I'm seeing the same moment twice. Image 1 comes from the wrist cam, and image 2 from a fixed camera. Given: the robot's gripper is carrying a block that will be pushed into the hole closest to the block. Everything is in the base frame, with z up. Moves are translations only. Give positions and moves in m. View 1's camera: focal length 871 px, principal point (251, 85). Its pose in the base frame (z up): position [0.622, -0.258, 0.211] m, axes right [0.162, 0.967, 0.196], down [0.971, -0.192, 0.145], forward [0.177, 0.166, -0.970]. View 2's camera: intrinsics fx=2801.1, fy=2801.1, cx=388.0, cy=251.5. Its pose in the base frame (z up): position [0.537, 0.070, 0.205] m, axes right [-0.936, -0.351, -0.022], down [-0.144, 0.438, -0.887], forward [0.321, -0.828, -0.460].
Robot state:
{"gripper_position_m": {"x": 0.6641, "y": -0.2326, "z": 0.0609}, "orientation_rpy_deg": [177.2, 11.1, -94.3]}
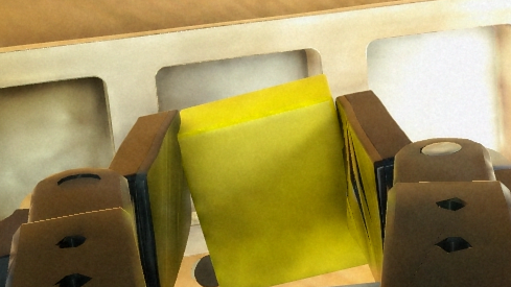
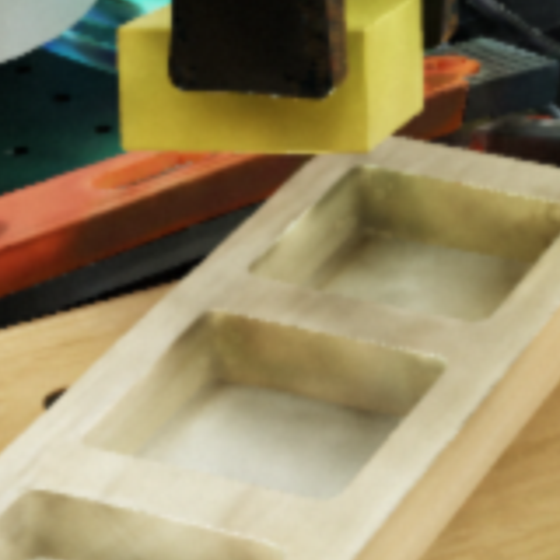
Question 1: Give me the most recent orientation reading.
[177.2, 11.1, -94.3]

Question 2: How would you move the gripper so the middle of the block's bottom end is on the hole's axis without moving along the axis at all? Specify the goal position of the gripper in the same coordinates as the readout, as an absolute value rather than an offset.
{"x": 0.6665, "y": -0.2307, "z": 0.0609}

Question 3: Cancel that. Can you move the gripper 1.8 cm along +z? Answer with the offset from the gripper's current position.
{"x": 0.0000, "y": 0.0000, "z": 0.0180}
